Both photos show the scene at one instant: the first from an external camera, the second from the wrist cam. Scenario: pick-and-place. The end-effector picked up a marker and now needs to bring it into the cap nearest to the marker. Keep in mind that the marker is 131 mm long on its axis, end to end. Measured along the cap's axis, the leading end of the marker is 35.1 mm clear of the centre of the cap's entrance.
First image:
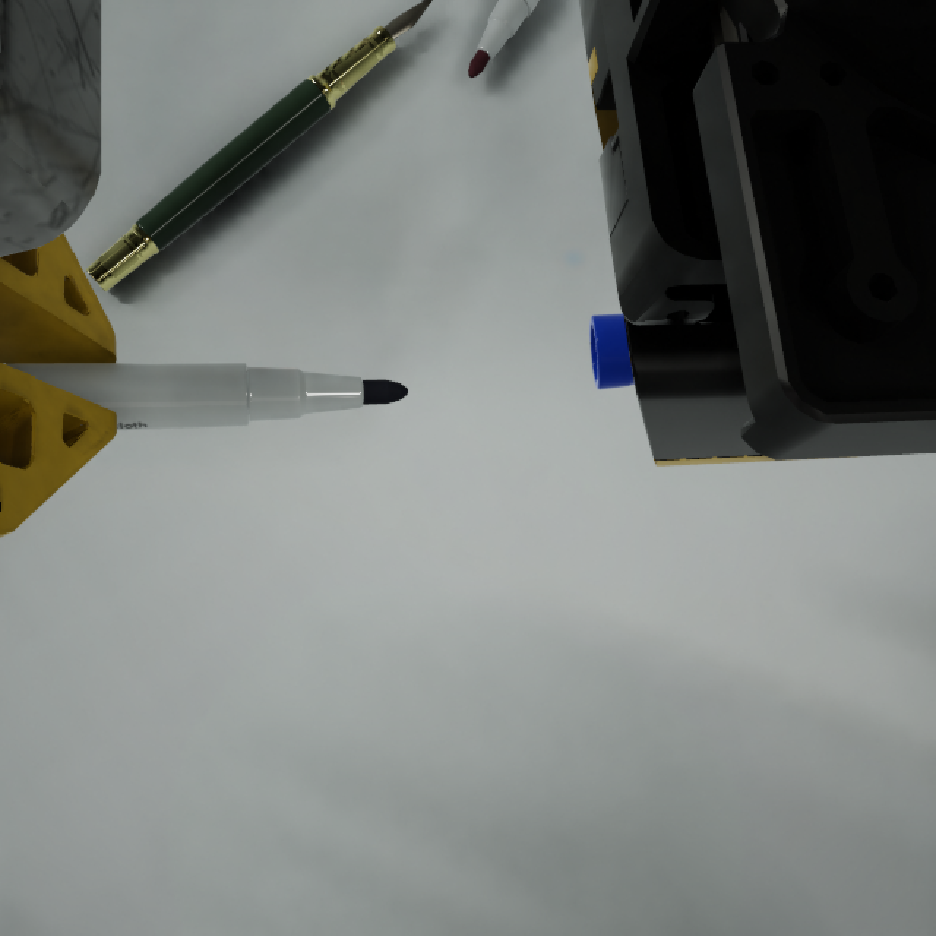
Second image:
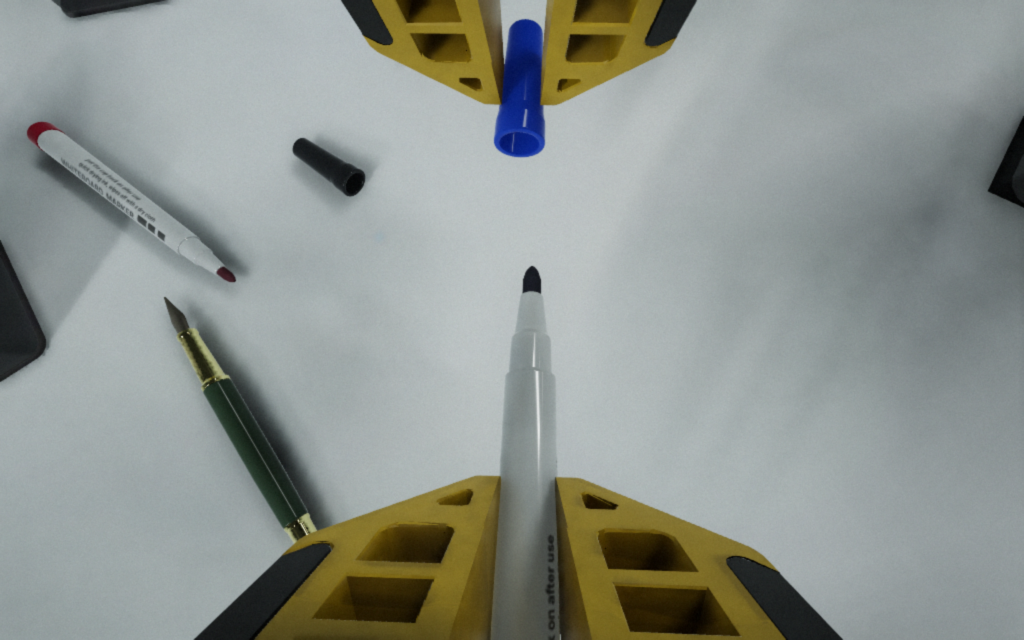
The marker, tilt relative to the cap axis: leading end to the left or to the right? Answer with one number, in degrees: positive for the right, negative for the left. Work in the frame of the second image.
-1
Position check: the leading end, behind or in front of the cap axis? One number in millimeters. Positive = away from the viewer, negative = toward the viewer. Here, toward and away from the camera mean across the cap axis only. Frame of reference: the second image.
-2.6
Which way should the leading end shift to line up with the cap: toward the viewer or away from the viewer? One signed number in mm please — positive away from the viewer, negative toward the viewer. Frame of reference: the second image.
+2.6
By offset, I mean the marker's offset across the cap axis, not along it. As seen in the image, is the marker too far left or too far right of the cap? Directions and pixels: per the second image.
Too far right
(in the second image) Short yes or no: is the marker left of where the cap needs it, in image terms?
No
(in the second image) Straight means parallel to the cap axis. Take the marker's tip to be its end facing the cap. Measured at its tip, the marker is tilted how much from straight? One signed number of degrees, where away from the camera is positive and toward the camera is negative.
+16°
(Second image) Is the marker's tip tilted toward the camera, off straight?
No.
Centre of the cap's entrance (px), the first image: x=593, y=352
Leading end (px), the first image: x=407, y=391
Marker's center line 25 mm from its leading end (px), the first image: x=270, y=393
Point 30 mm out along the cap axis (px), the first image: x=434, y=368
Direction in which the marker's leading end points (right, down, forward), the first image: [0.97, -0.04, 0.22]
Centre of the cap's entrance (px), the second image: x=519, y=144
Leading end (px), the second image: x=532, y=266
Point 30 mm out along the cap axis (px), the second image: x=513, y=250
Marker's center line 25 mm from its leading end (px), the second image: x=530, y=360
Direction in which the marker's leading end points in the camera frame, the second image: [0.04, -0.89, 0.45]
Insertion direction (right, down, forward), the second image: [0.06, -0.98, 0.19]
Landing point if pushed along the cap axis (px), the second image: x=538, y=139
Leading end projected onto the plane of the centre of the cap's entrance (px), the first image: x=597, y=373
